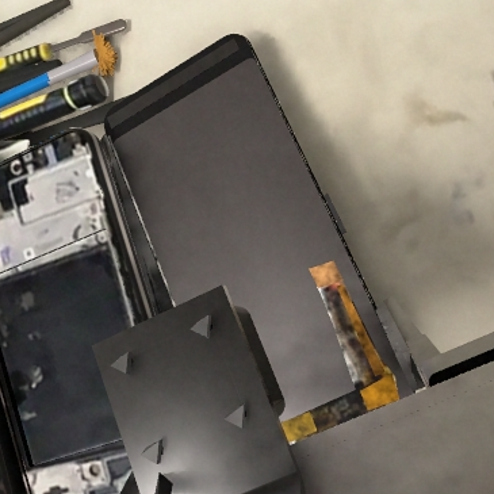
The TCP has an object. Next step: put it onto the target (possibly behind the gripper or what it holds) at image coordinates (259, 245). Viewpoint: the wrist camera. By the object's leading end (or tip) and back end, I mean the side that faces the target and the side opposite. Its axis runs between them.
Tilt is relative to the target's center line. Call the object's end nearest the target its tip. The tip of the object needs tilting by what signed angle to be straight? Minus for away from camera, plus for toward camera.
-2°
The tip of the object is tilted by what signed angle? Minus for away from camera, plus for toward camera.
+2°
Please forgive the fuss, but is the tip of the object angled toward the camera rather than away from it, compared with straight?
Yes
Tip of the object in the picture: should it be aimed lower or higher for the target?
higher
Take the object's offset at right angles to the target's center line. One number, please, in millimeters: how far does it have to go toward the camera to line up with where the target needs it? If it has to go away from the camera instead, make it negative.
+3.6 mm
